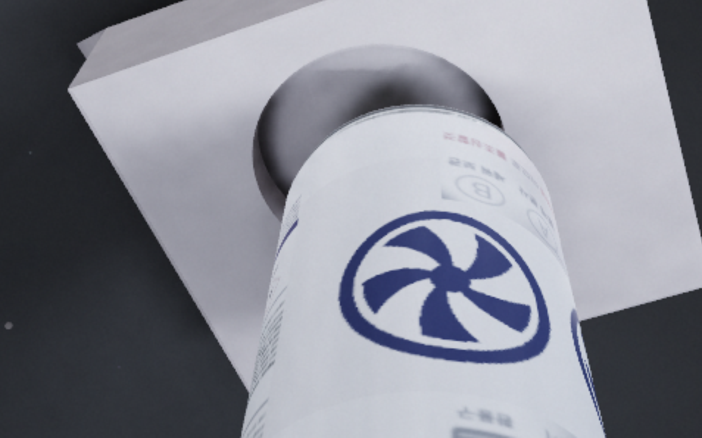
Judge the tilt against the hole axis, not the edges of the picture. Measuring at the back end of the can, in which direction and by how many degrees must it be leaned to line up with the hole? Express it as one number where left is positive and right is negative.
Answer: -2°
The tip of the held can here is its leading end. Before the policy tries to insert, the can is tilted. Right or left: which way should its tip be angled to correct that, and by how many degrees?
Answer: Left, 2 degrees
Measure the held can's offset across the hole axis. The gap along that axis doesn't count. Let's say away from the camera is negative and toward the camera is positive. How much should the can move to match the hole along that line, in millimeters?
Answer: +6 mm
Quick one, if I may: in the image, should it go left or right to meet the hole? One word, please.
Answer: left
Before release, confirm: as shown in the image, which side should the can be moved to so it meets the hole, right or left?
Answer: Left
